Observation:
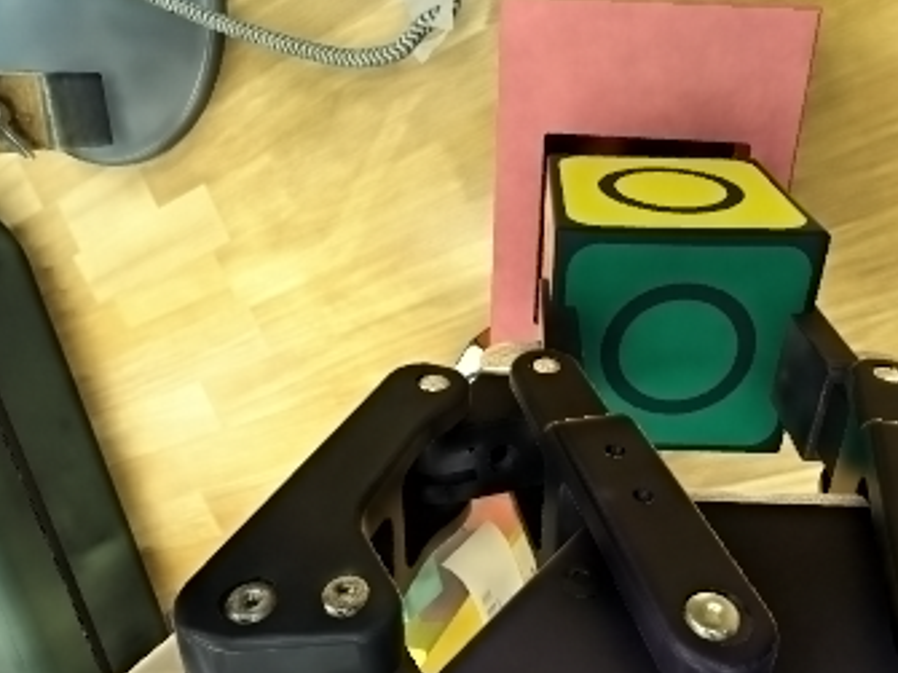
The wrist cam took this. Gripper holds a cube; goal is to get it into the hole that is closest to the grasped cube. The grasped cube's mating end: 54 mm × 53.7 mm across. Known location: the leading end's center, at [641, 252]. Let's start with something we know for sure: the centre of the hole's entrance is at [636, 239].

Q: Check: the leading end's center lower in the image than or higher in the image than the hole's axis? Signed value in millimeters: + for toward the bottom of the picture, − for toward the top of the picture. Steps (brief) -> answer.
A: Leading end at [641, 252], hole at [636, 239]
Gap along the axis ≈ 5.5 mm
Pushed straight in, it lands at [640, 247]
Its miss has a component of 8.0 px toward the bottom of the picture
Scale that way ≈ 3.51 px/mm
Offset = 8.0 / 3.51 = 2.3 mm
Final answer: 2.3

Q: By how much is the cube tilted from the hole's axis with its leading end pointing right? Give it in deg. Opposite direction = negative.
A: -3

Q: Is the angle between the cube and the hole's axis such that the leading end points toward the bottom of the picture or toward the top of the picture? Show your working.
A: Leading end at [641, 252]
50 mm back along its center line: [673, 340]
If it were straight, that would be at [662, 313]
The difference has a component of 28.3 px toward the bottom of the picture
At about 4.44 px/mm, that's 28.3 / 4.44 = 6.4 mm
Its tail end leans asin(6.4 / 50) = 7° that way, so its leading end points toward the top of the picture
Final answer: up
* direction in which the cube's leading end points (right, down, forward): [0.01, -0.48, 0.88]
